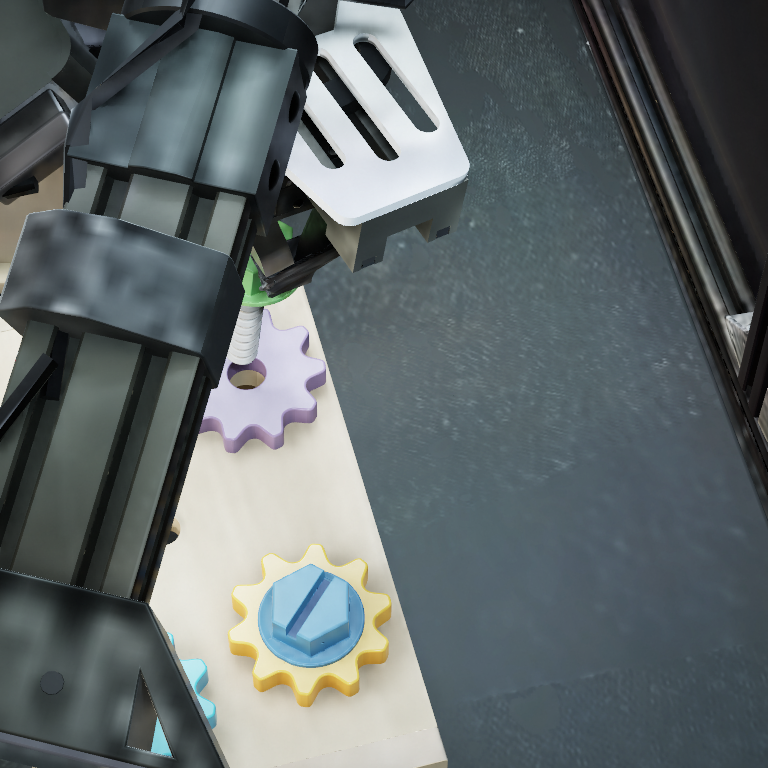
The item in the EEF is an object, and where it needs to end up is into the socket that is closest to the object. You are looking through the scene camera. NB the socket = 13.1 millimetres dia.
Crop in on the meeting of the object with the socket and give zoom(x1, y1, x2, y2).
zoom(140, 250, 320, 430)
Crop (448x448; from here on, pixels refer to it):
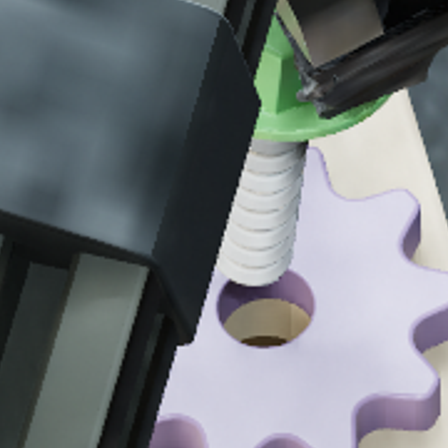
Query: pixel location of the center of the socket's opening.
[265, 306]
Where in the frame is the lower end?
[248, 255]
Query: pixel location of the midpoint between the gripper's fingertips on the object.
[283, 23]
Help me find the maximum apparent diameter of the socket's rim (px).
96 px
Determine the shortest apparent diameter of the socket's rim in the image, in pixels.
81 px
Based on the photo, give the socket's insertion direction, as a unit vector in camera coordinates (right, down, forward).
[0.00, 0.53, 0.85]
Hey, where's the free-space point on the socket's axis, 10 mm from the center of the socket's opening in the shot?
[262, 266]
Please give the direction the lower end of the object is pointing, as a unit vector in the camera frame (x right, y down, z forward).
[-0.12, 0.60, 0.79]
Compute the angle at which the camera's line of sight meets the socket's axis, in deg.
32.4 degrees
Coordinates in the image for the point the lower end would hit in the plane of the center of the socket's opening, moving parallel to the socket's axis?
[250, 284]
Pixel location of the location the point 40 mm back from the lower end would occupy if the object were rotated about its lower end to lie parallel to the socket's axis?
[234, 88]
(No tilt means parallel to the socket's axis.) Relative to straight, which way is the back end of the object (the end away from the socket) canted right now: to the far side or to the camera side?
Far side
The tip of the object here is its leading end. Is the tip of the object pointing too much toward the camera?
Yes
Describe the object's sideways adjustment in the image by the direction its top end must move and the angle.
Left, 7.3°
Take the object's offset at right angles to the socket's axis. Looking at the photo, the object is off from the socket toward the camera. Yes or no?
No
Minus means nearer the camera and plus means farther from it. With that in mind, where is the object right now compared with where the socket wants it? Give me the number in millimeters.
+4 mm
